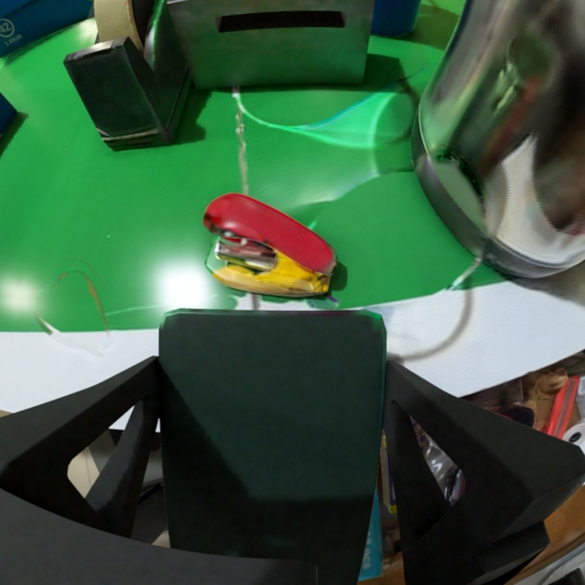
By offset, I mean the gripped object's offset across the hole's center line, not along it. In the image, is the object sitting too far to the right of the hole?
No

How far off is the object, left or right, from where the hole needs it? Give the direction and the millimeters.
2.9 mm left

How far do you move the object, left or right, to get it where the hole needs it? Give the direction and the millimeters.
2.9 mm right

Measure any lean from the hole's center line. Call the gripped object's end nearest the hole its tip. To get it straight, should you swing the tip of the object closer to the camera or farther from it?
farther

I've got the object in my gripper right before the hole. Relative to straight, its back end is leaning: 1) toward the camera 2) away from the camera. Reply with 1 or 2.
2
